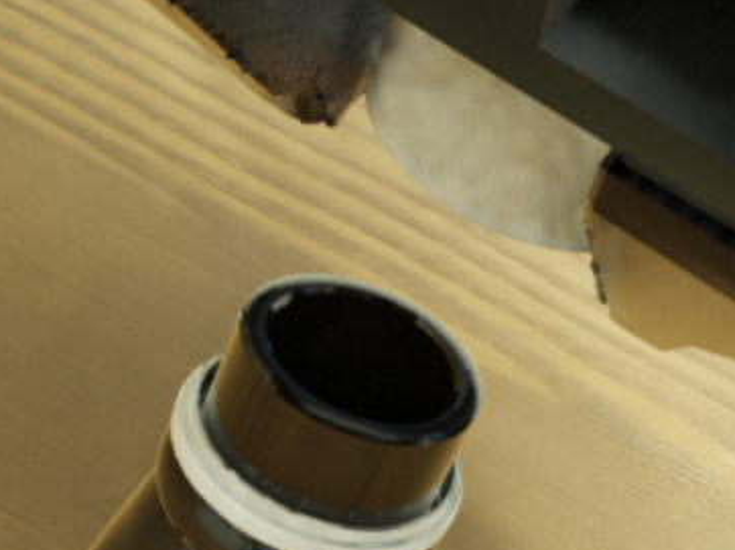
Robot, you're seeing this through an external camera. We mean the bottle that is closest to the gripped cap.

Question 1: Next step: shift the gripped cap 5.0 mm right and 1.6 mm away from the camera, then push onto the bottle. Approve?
No. That move goes the wrong way. Swing the gripped cap's upper end 7° away from the camera, pivoting on its bottom. Shift the gripped cap 5.0 mm left and 1.6 mm away from the camera. Then push it straight on.

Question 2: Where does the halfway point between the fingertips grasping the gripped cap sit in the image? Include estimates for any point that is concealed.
[508, 188]

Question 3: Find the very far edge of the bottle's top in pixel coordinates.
[396, 288]

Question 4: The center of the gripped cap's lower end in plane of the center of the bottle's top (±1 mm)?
no

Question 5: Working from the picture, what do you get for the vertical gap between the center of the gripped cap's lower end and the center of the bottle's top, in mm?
29.6 mm

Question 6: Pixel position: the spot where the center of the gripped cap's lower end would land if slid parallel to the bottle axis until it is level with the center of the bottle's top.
[409, 384]
